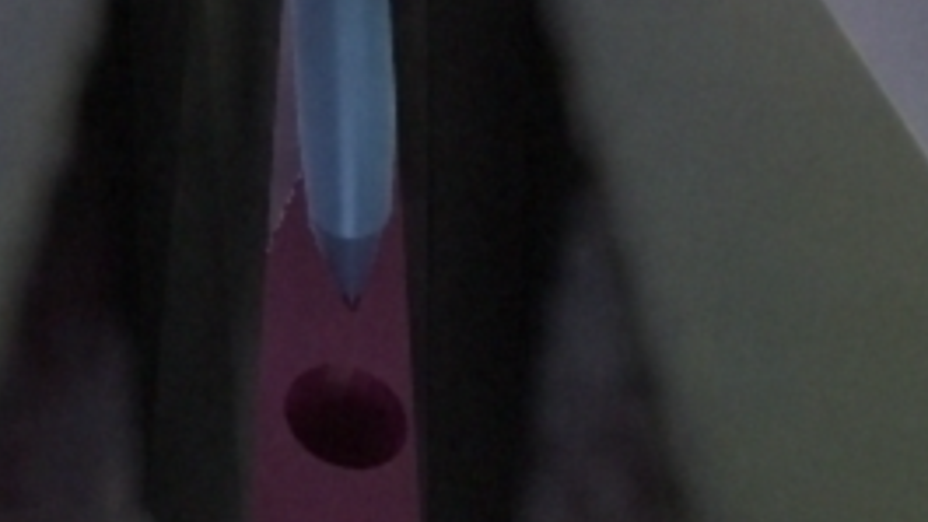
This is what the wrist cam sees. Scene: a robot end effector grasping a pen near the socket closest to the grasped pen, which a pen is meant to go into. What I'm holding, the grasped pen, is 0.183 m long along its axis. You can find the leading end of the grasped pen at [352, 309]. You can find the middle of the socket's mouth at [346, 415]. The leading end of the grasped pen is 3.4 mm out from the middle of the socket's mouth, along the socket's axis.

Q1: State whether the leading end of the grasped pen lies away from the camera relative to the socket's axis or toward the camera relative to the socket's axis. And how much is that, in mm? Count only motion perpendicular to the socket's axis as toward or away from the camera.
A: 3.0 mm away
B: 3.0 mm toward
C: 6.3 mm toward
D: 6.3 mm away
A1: D
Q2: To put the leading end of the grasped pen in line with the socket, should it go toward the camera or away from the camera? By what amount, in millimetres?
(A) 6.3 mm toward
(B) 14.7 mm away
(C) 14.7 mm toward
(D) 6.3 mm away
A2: A
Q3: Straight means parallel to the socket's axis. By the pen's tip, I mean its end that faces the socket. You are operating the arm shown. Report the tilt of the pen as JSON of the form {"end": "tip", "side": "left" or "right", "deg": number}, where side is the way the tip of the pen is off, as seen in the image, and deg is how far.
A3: {"end": "tip", "side": "right", "deg": 16}
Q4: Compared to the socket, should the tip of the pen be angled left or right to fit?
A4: Left.
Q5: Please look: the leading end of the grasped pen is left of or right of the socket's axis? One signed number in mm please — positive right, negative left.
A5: -2.0
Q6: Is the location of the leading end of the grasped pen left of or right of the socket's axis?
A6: left
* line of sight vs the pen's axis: 48°
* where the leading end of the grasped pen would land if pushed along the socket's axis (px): [342, 341]
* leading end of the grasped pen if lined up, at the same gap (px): [357, 383]
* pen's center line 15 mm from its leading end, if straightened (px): [402, 158]
